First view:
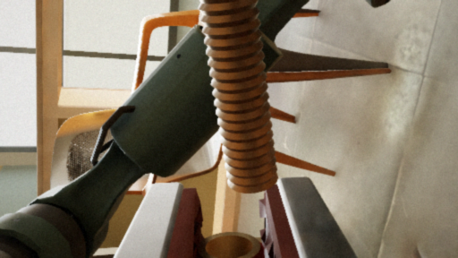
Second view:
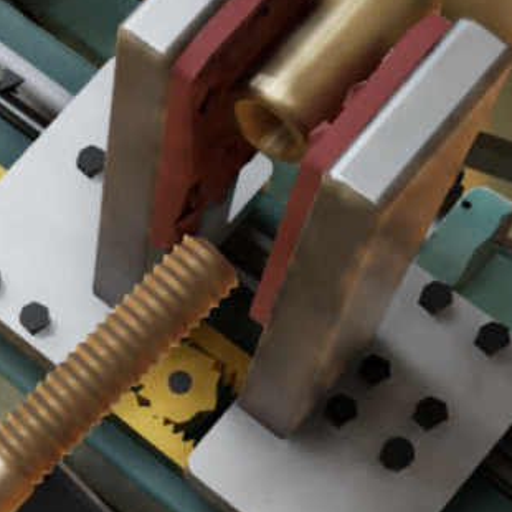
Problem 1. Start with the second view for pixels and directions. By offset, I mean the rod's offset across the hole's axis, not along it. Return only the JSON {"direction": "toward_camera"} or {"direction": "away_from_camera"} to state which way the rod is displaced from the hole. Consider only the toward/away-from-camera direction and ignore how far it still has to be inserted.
{"direction": "away_from_camera"}
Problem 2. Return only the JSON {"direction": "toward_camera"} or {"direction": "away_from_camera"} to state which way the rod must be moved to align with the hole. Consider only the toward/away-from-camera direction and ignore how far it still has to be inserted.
{"direction": "toward_camera"}
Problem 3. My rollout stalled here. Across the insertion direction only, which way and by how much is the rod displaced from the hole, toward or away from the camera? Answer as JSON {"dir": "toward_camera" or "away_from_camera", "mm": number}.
{"dir": "away_from_camera", "mm": 2.9}
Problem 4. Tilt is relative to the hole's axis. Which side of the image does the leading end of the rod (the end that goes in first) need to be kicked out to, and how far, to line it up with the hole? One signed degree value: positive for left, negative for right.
4°
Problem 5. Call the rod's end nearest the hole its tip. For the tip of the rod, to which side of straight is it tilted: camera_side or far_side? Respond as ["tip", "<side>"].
["tip", "camera_side"]
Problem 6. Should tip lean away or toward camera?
away
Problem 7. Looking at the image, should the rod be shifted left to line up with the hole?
Yes
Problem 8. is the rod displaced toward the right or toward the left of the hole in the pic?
toward the right
